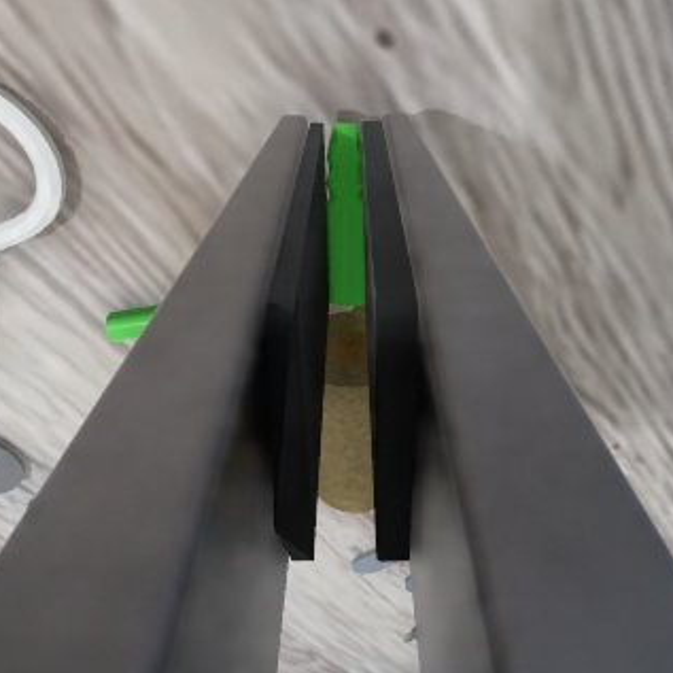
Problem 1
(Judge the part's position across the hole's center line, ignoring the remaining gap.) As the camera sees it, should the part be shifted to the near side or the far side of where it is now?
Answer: the near side
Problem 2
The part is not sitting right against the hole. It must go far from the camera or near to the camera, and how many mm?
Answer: Near to the camera, by 4.2 mm.
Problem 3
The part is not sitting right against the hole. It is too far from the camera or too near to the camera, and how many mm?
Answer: Too far from the camera, by 4.2 mm.
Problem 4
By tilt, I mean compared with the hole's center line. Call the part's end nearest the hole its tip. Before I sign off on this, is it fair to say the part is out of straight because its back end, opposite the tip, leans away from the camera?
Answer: Yes
